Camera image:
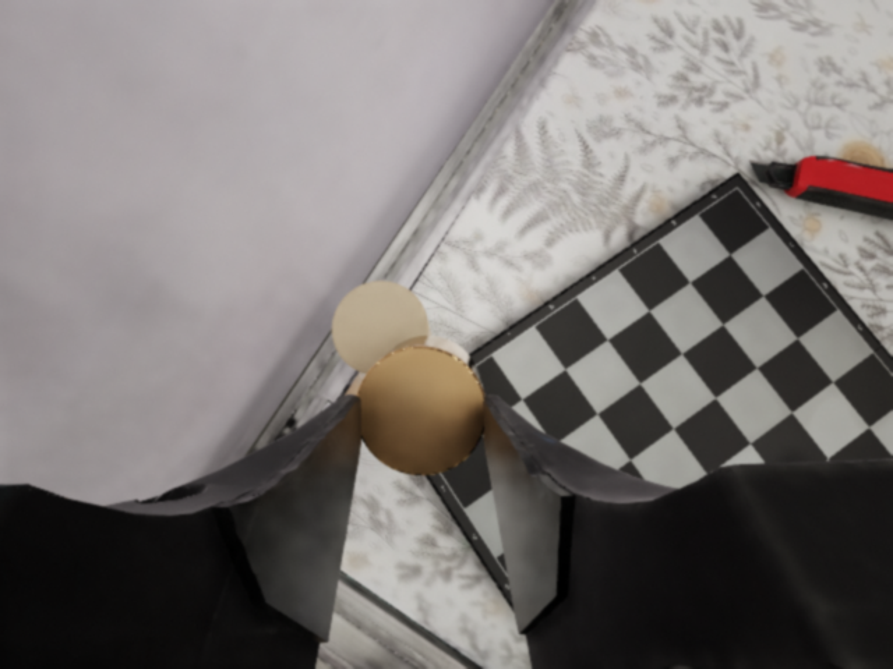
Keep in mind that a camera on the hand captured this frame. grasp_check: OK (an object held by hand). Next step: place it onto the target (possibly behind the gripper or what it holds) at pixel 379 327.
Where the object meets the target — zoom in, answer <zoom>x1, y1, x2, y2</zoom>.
<zoom>230, 220, 560, 550</zoom>
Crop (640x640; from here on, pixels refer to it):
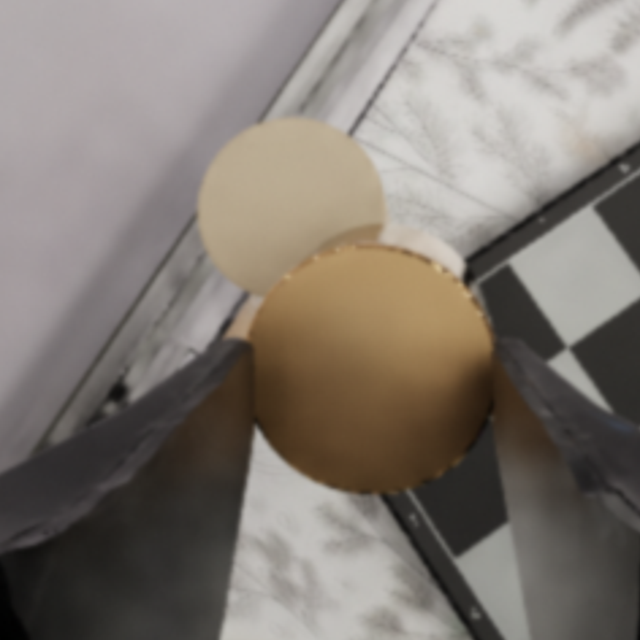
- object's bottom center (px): (384, 325)
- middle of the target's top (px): (290, 207)
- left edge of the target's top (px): (195, 207)
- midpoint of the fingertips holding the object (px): (370, 333)
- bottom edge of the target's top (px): (288, 301)
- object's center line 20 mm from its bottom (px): (377, 348)
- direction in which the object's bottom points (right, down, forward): [0.02, -0.09, 1.00]
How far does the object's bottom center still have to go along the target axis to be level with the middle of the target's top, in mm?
Unclear from nearly end-on: about 11 to 31 mm. A side view would settle it.
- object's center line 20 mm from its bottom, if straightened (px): (379, 322)
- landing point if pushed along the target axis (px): (387, 326)
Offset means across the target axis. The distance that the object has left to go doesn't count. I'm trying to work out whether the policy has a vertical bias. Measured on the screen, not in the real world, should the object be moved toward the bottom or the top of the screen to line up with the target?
Top
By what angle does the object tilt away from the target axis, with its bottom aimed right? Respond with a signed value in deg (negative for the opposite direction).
1
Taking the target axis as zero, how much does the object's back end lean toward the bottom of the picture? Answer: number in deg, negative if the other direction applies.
14
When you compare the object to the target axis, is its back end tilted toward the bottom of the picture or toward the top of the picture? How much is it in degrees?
down, 14°
